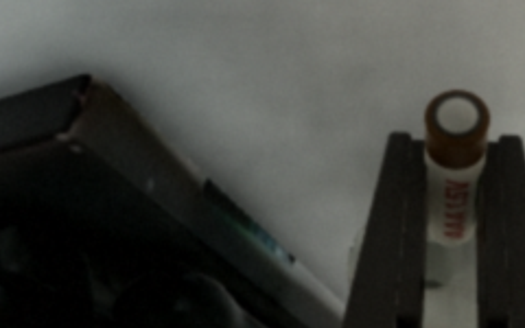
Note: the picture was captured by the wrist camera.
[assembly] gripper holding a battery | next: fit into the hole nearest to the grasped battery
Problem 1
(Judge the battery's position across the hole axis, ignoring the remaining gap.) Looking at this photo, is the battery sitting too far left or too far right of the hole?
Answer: It's sitting too far right.
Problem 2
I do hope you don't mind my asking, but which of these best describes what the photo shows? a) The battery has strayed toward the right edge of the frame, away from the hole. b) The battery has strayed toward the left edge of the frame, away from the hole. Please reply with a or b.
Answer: a
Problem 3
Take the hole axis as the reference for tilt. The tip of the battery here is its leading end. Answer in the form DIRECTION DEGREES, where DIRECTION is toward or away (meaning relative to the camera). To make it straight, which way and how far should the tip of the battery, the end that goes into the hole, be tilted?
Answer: toward 9
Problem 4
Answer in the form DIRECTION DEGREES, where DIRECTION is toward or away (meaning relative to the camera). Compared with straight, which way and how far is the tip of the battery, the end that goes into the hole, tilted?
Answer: away 9
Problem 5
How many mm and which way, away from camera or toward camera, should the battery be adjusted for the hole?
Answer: 3.6 mm toward the camera.
